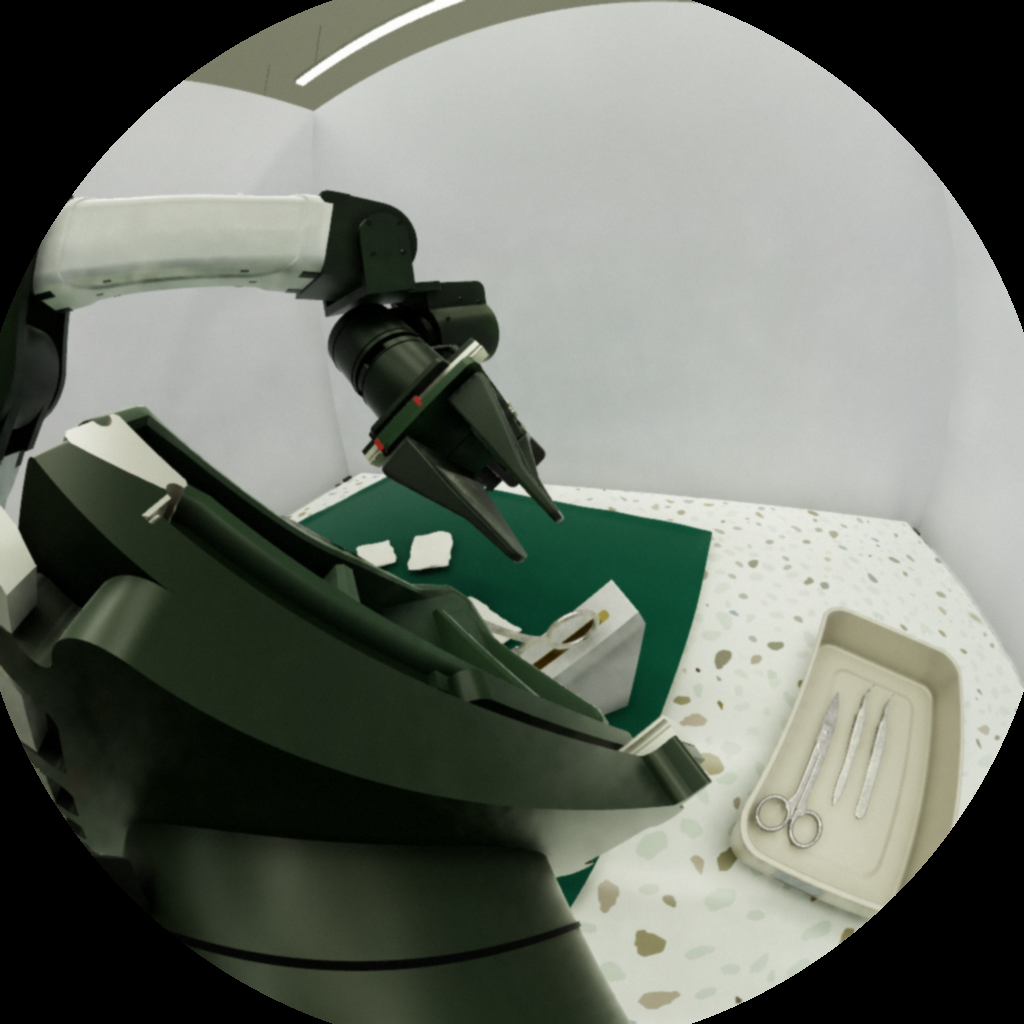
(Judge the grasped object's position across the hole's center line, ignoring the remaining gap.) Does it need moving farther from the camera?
Yes.
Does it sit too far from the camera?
No.
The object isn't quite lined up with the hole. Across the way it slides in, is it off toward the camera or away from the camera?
toward
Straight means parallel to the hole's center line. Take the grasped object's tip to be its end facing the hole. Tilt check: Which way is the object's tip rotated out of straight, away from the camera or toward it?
The tip is rotated 14° toward the camera.
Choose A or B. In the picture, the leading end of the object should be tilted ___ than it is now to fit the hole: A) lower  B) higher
B
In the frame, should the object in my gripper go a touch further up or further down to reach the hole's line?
up
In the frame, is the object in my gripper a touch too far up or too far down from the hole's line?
down
